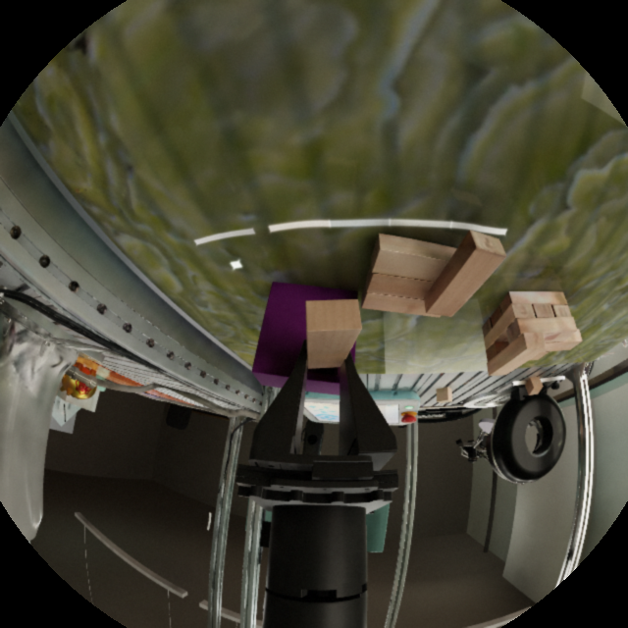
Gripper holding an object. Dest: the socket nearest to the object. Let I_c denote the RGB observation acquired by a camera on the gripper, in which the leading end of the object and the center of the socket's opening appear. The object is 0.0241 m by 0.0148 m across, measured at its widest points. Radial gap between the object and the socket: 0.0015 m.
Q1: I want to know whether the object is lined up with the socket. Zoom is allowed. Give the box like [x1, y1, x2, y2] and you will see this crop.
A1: [250, 260, 360, 370]
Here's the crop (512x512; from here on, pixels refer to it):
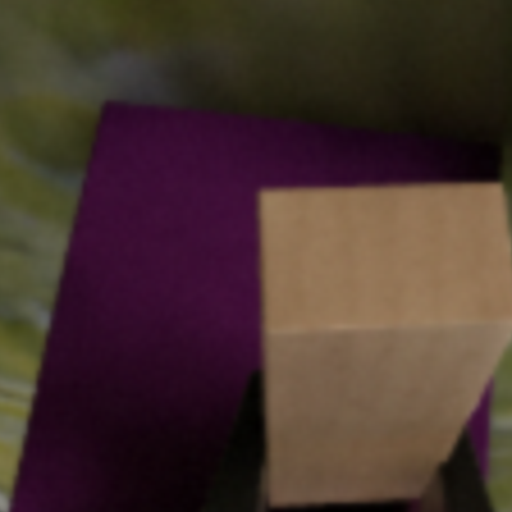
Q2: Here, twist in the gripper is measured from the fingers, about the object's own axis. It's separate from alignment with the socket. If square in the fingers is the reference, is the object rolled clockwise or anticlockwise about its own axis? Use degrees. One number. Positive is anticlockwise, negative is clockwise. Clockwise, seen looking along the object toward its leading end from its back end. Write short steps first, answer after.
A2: Across its leading end, its midline runs from (266, 459) to (422, 452)
Square in the fingers, that would run from (266, 452) to (422, 459)
So it's rolled about 6° anticlockwise
Answer: 6
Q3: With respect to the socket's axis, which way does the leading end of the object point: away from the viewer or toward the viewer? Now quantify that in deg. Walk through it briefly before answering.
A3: If it were straight, the object would be seen about 19° from end-on
It's seen about 15° from end-on
Its back end leans 19 - 15 = 4° toward the viewer, so its leading end points away from the viewer
Answer: 4 deg away
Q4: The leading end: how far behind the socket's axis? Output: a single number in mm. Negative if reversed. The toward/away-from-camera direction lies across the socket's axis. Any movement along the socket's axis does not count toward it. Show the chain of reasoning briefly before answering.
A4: Leading end at (344, 456), socket at (327, 473)
Gap along the axis ≈ 7.7 mm
Pushed straight in, it lands at (341, 471)
Its miss has a component of 4.1 px away from the viewer
Scale that way ≈ 5.92 px/mm
Offset = 4.1 / 5.92 = 0.7 mm
Answer: 0.7
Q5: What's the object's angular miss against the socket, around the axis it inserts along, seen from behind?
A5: 10 degrees counterclockwise
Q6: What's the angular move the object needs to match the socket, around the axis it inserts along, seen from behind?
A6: 10 degrees clockwise
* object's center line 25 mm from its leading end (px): (354, 408)
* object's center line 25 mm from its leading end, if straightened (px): (356, 396)
